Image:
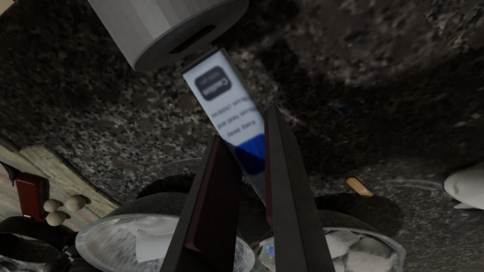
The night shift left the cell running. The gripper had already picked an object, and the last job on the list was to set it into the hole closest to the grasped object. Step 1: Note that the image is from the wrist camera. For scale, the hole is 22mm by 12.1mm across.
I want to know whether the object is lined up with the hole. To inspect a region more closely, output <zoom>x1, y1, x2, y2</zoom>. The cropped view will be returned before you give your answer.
<zoom>30, 0, 270, 240</zoom>
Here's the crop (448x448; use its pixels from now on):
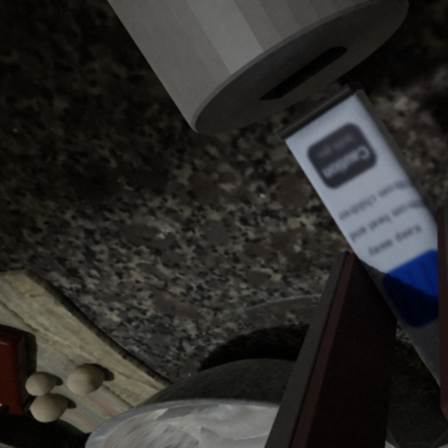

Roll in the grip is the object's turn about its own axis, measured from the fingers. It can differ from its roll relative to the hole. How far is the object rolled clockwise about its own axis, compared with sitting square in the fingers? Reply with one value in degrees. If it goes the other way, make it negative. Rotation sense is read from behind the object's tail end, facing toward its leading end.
-1

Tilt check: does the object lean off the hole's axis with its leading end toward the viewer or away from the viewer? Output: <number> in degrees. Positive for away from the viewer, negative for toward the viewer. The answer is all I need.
-1

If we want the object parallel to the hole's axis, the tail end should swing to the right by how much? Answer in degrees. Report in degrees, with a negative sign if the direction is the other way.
-1

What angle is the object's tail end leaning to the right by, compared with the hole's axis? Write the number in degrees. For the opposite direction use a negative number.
1

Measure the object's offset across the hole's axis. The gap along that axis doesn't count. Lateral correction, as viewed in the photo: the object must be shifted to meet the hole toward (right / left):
Right

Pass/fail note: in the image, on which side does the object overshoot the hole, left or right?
Left

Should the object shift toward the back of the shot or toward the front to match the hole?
Toward the back

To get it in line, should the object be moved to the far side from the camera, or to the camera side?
To the far side from the camera, 3.4 mm.

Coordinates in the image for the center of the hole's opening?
[304, 74]

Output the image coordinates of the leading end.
[318, 106]

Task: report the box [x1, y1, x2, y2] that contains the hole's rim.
[258, 46, 347, 100]

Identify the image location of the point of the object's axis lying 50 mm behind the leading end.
[427, 289]

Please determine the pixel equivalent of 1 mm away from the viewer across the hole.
1.0

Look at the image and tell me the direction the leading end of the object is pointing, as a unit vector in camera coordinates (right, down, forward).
[-0.50, -0.83, -0.24]

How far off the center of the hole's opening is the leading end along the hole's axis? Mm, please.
7.8 mm

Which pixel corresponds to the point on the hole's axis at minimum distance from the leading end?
[322, 106]

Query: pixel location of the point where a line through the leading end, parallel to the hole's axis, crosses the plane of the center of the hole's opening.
[299, 73]
